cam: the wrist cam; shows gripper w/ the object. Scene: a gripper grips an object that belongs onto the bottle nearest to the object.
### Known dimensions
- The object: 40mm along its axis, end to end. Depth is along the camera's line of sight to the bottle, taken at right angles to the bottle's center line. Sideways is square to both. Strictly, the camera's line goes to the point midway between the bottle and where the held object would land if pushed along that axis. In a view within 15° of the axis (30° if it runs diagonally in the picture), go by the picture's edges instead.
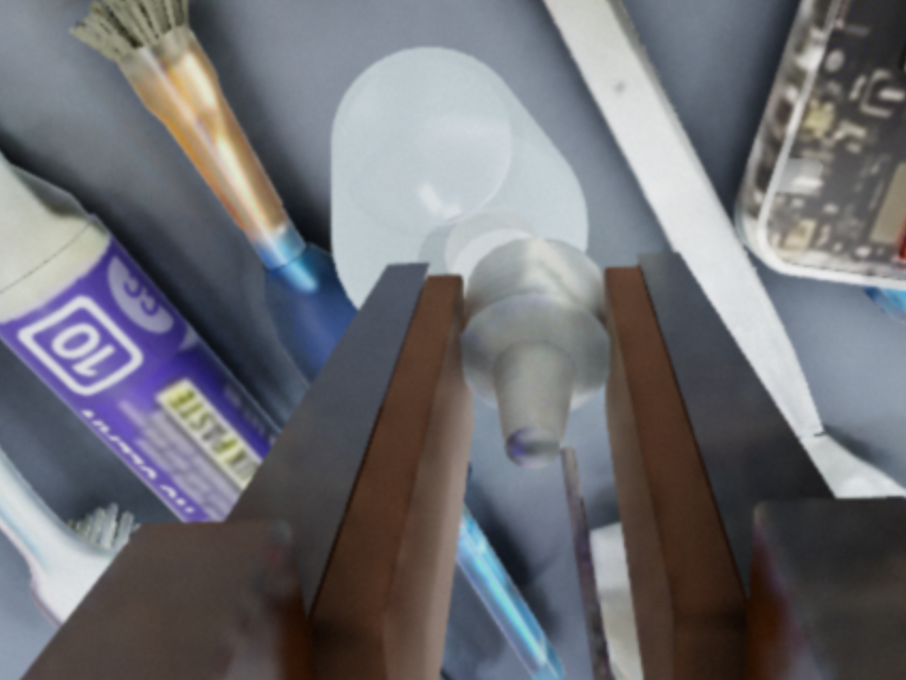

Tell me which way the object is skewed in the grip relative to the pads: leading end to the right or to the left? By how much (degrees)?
1 degree right
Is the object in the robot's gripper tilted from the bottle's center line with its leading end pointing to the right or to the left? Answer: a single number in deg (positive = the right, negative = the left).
15
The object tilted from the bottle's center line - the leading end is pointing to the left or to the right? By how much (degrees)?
15 degrees right
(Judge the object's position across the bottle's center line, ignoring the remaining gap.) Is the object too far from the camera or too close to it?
Too far from the camera, by 1 mm.
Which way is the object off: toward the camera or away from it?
Away from the camera, 1 mm.
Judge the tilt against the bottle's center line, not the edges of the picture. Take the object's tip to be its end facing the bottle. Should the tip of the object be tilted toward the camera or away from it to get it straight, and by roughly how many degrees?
Away from the camera, 4°
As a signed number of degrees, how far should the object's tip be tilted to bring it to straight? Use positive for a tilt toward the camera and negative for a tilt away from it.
-4°
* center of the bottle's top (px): (503, 277)
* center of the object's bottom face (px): (536, 299)
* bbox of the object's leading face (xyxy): [465, 237, 607, 355]
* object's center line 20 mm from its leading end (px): (532, 450)
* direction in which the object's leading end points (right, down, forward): [0.02, -0.59, 0.81]
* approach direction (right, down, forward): [-0.20, -0.45, 0.87]
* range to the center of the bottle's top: 8.8 cm
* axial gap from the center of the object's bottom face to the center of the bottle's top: 5 mm
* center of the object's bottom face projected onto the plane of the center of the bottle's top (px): (526, 279)
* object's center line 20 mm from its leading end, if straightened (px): (593, 412)
